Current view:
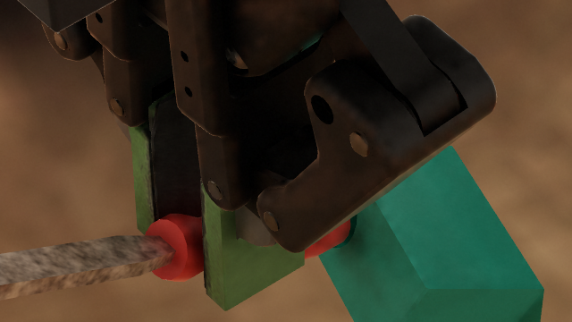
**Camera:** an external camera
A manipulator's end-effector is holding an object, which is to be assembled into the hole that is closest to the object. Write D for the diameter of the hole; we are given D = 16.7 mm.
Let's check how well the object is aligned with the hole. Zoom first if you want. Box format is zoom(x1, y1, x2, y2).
zoom(270, 150, 420, 300)
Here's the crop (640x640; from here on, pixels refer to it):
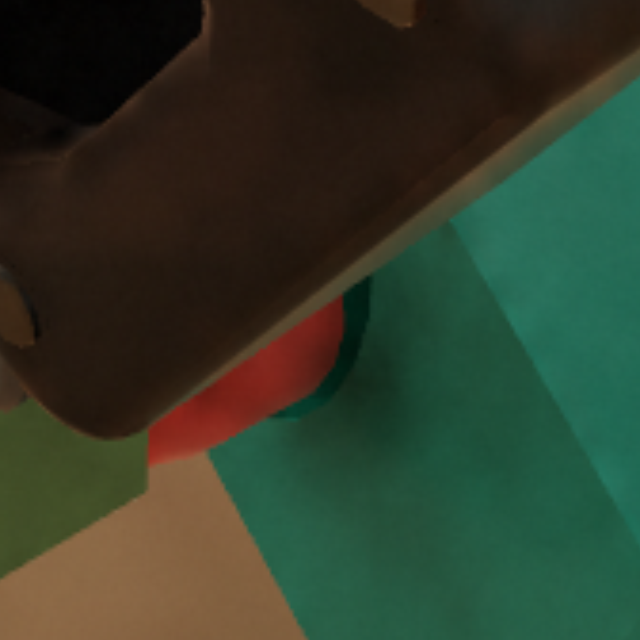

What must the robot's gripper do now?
Tilt the object's tail end 7.0° up in the image and 14.1° away from the camera, pivoting on its leading end. Move the object 1.6 mm up in the image and 3.6 mm away from the camera. Then push it straight in.
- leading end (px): (265, 307)
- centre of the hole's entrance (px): (285, 281)
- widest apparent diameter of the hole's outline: 278 px
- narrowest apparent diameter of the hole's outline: 170 px
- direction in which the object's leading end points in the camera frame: [0.63, -0.07, 0.77]
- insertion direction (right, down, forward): [0.80, 0.05, 0.59]
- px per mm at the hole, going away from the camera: 10.2
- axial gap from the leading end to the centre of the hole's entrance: 4.2 mm
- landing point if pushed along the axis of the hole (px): (320, 309)
